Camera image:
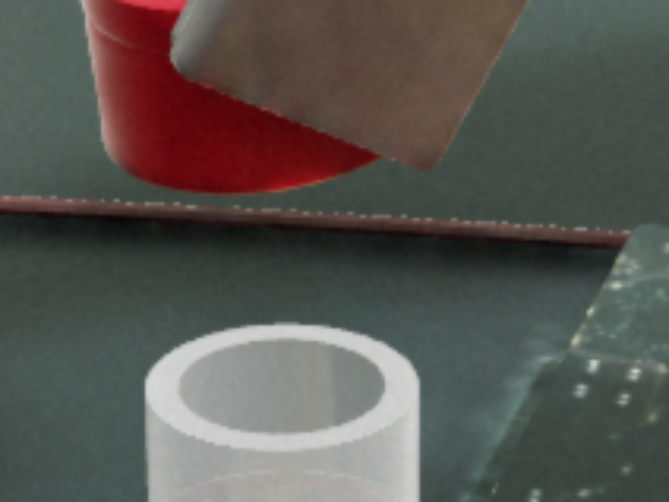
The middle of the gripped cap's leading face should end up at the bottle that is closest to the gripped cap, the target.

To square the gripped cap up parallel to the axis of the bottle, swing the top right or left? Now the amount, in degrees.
7° right

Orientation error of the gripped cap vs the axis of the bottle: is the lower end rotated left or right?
right

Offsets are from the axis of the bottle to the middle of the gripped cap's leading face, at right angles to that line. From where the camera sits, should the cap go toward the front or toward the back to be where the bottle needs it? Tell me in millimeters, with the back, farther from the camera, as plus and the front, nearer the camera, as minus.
-4.8 mm

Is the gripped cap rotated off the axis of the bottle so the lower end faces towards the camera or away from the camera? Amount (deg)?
2° away

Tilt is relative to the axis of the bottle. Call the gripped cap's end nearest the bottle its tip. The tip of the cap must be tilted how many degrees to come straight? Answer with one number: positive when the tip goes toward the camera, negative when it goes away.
+2°

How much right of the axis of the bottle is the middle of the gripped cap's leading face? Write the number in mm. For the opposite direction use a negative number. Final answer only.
-0.6

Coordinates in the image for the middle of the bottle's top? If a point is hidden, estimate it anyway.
(282, 385)

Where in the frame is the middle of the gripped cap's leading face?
(271, 115)

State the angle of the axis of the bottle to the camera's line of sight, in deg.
63

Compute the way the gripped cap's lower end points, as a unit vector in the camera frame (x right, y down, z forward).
[0.10, 0.88, 0.46]

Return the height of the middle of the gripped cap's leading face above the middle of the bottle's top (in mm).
24.9

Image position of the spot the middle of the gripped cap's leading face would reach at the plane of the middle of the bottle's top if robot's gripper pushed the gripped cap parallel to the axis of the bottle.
(275, 361)

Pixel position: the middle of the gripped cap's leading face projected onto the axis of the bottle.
(279, 136)
